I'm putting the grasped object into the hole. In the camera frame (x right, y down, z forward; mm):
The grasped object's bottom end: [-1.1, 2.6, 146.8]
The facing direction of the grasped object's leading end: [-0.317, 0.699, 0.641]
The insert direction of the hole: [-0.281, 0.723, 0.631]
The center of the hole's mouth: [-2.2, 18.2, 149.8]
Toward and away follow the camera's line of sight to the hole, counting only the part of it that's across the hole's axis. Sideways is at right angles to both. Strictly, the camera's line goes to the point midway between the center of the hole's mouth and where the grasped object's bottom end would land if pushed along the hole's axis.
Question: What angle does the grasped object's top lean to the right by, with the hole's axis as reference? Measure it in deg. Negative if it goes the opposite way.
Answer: +2
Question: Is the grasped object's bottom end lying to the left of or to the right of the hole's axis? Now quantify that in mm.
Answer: left, 5 mm
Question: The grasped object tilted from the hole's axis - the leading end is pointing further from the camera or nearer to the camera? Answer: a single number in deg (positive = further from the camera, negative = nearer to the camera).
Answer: +1
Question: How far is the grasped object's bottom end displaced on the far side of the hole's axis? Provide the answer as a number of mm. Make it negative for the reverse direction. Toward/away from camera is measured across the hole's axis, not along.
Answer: +7
